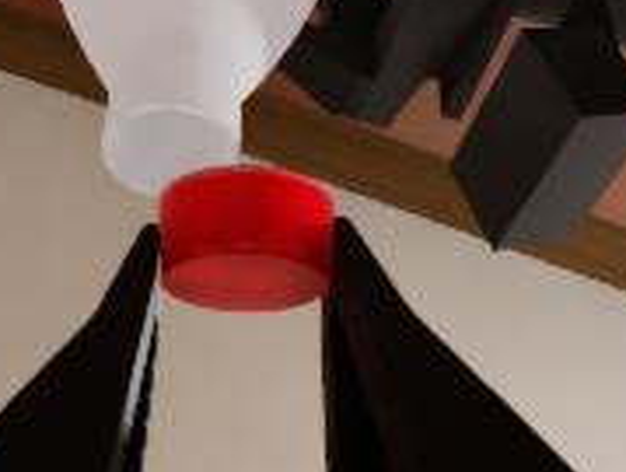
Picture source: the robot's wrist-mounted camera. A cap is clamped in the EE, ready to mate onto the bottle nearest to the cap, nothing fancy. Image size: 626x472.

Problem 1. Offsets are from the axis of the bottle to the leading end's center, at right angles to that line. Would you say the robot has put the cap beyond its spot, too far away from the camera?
Yes
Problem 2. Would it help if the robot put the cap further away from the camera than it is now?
No
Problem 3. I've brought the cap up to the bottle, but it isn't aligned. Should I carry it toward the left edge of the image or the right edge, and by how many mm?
The left edge, 14 mm
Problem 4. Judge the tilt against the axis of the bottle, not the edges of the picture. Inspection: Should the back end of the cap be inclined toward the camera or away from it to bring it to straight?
The back end should be inclined 15.0° toward the camera.
